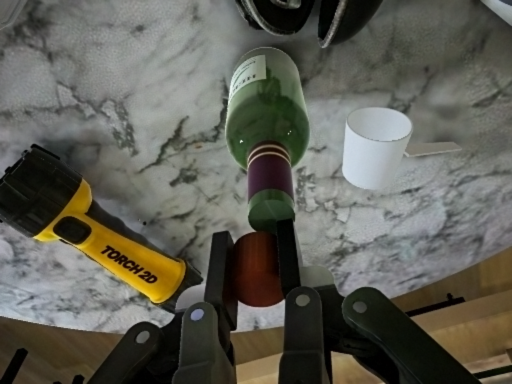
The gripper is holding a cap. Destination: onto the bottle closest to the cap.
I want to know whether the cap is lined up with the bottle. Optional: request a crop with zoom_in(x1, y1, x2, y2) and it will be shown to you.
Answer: zoom_in(180, 170, 340, 330)
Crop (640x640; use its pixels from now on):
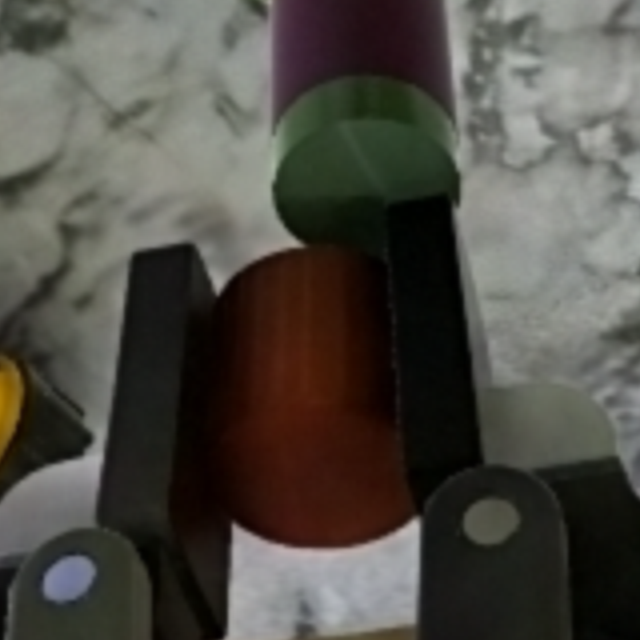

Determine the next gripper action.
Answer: Move the cap 5.6 mm right and 13.4 mm towards the camera. Then push it straight on.
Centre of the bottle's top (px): (367, 193)
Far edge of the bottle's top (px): (368, 264)
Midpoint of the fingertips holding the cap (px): (313, 284)
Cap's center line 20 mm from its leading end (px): (321, 467)
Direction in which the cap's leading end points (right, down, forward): [0.00, -0.61, 0.80]
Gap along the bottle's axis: 6.0 mm
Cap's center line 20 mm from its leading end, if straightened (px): (320, 465)
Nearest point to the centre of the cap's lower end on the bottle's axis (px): (368, 230)
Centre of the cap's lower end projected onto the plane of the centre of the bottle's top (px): (319, 284)
